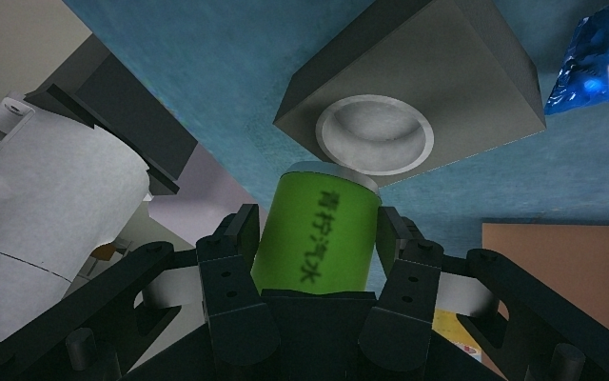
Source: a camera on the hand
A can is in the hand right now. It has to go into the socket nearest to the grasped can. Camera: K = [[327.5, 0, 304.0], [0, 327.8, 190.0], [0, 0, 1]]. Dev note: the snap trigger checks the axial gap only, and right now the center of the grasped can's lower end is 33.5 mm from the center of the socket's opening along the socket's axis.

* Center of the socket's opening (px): (371, 140)
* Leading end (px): (333, 181)
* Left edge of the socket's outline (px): (322, 130)
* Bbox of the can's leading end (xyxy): [288, 160, 379, 198]
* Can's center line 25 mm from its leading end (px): (321, 226)
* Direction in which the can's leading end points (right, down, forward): [0.26, -0.92, 0.28]
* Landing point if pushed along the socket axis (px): (344, 134)
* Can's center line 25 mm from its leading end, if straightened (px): (322, 222)
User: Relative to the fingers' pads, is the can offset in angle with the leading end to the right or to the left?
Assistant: Right
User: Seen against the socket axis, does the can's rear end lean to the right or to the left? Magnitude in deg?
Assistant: 1° left
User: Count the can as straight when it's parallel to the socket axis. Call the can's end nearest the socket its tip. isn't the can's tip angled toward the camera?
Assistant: yes
